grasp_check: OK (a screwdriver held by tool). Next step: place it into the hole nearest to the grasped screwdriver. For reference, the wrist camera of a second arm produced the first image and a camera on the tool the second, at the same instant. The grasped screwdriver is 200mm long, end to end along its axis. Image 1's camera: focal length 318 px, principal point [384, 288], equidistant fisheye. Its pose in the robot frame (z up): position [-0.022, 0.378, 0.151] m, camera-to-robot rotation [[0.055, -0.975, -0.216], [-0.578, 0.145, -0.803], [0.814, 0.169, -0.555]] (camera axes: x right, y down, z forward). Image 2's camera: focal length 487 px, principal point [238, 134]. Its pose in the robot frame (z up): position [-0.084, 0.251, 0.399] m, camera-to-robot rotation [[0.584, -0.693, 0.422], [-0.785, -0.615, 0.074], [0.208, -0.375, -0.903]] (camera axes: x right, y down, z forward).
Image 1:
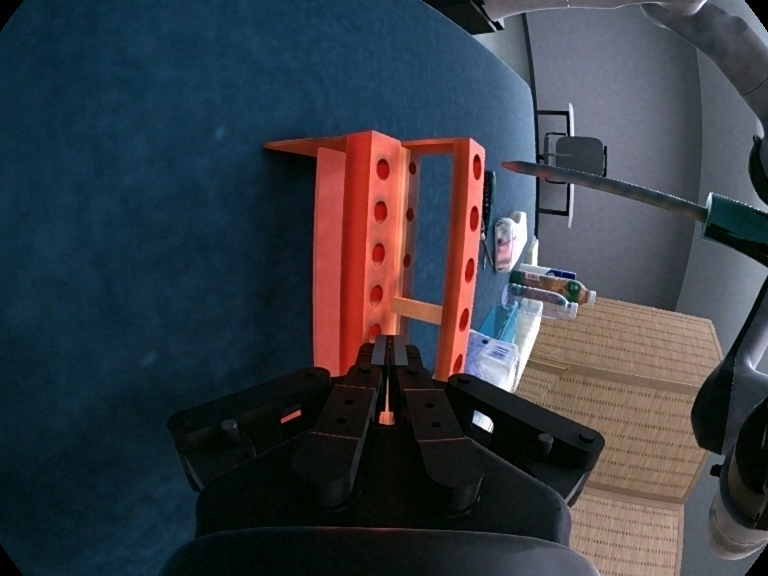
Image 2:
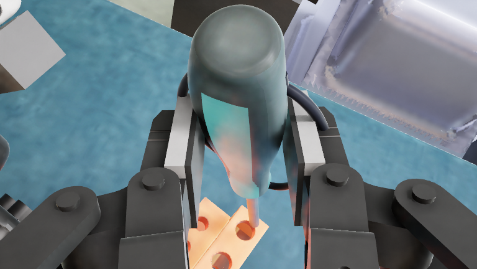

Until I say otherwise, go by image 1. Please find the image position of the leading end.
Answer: [501, 164]
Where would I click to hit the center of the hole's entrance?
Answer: [477, 167]
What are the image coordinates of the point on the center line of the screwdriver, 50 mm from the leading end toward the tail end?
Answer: [605, 184]
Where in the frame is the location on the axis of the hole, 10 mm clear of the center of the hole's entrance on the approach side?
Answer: [497, 167]
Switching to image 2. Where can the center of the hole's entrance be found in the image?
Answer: [245, 230]
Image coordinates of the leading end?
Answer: [254, 226]
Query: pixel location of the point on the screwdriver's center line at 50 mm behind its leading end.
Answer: [252, 204]
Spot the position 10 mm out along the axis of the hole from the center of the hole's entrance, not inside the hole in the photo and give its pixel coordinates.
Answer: [248, 227]
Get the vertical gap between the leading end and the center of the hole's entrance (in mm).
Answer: 11 mm
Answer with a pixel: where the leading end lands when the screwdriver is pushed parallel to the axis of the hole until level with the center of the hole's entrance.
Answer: [250, 229]
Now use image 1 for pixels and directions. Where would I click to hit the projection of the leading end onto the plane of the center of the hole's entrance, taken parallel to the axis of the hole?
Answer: [479, 163]
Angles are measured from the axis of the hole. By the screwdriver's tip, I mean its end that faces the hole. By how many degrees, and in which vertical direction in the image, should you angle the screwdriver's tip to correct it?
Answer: 6° down
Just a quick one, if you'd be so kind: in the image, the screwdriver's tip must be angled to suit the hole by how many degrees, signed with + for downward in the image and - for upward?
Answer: +6°
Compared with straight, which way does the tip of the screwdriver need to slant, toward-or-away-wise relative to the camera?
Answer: Toward the camera
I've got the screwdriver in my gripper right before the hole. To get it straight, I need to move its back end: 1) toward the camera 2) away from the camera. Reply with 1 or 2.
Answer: 2
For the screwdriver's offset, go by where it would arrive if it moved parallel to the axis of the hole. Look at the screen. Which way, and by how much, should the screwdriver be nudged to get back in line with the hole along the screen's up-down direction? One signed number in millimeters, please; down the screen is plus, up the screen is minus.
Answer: +2 mm
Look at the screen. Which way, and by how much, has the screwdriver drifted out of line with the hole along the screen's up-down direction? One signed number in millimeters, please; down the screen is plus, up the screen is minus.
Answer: -2 mm
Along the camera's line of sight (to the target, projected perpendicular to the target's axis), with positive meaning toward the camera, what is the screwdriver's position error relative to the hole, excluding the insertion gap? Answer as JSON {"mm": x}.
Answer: {"mm": -3}
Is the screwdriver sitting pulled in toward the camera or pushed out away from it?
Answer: Pushed out away from the camera, 3 mm.
